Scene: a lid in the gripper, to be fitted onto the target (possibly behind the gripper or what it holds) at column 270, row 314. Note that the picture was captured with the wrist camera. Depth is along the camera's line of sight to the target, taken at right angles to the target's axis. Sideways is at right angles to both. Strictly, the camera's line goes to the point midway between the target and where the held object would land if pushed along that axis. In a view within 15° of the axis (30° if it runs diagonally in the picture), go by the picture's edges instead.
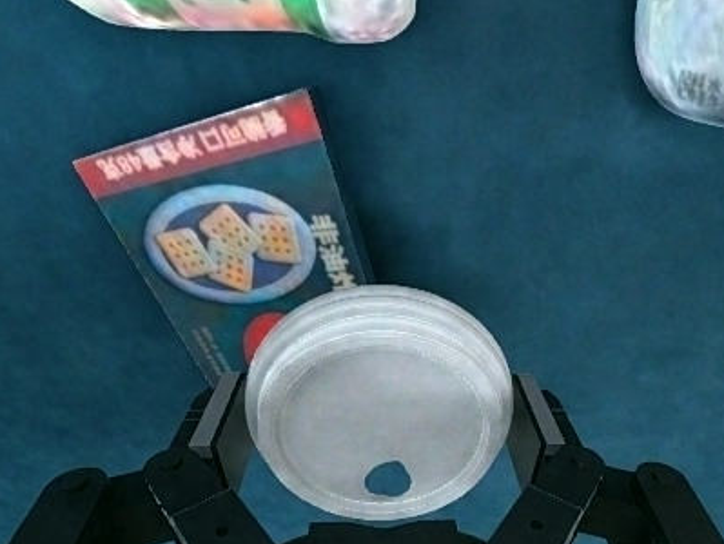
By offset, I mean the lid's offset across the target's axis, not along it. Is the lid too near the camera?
Yes

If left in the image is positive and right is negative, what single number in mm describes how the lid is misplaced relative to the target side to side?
-50.4 mm

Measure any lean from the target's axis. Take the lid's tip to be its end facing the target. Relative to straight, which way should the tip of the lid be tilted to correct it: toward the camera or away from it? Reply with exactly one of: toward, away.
toward

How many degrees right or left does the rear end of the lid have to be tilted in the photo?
5° left.

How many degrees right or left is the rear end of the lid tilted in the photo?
5° right.
